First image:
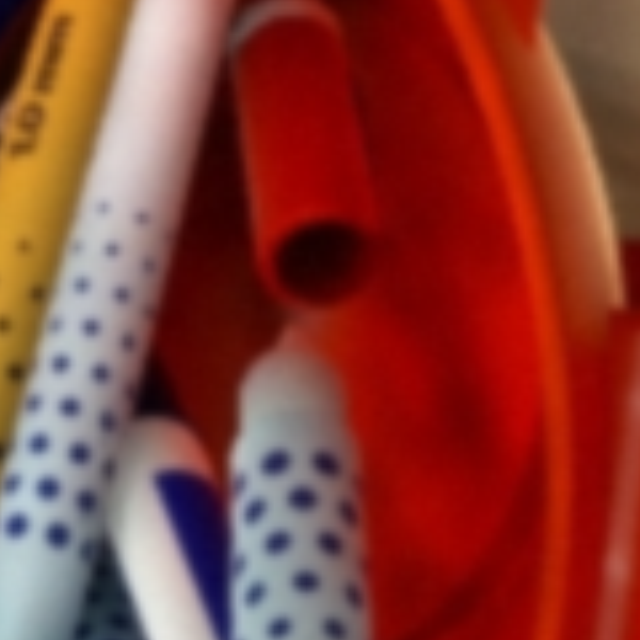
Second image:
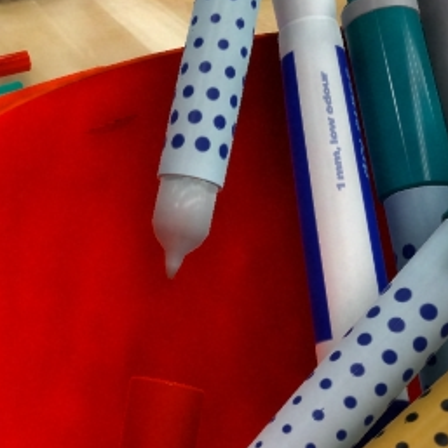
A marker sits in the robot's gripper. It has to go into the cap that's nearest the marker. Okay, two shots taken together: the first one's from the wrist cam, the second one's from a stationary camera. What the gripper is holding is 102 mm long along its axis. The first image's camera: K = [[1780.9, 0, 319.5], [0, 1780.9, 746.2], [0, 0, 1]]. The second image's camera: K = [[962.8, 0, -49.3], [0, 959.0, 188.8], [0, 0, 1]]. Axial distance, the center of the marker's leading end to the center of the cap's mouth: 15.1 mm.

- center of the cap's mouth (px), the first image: (324,262)
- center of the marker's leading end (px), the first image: (291,328)
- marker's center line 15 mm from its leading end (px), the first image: (295,457)
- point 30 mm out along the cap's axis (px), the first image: (365,503)
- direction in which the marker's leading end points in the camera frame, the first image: [-0.03, -0.81, 0.59]
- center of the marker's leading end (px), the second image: (169,278)
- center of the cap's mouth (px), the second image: (167,384)
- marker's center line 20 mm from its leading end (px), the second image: (195,152)
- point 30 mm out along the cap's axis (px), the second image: (197,199)
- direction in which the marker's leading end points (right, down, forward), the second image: [-0.24, 0.96, -0.16]
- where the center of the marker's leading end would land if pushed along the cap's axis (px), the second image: (153,377)
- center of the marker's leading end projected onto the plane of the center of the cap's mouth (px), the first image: (274,212)
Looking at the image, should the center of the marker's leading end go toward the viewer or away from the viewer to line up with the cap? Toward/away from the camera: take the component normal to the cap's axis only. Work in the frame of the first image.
away
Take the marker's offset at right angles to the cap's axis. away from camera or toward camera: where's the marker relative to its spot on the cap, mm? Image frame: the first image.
toward camera, 6 mm
